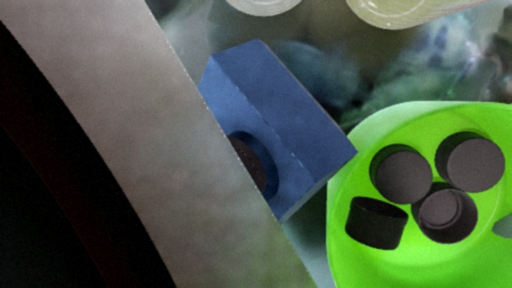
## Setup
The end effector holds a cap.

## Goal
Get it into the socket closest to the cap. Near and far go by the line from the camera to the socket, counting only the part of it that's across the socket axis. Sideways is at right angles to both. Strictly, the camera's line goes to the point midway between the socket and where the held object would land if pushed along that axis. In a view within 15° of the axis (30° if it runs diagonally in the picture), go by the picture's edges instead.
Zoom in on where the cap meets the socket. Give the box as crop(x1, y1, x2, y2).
crop(160, 50, 330, 220)
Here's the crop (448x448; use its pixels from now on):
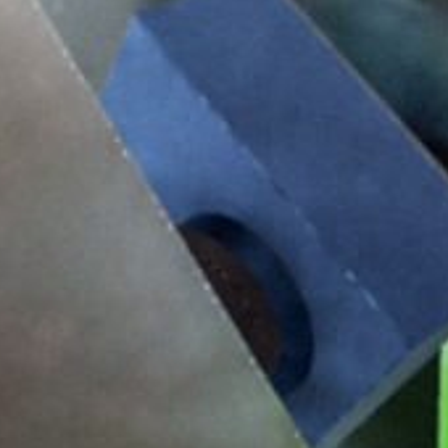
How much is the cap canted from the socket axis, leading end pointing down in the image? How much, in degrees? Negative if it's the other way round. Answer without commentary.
-11
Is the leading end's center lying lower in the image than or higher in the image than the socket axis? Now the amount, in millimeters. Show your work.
Leading end at (191, 310), socket at (238, 306)
Gap along the axis ≈ 8.7 mm
Pushed straight in, it lands at (229, 288)
Its miss has a component of 20.0 px up in the image
Scale that way ≈ 5.92 px/mm
Offset = 20.0 / 5.92 = 3.4 mm
Answer: 3.4 mm higher
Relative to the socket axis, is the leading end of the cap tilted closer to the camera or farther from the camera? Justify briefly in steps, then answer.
If it were straight, the cap would be seen about 58° from end-on
It's seen about 49° from end-on
Its rear end leans 58 - 49 = 9° closer to the camera, so its leading end points farther from the camera
Answer: farther
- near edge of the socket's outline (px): (292, 275)
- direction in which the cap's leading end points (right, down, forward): [0.50, -0.50, 0.71]
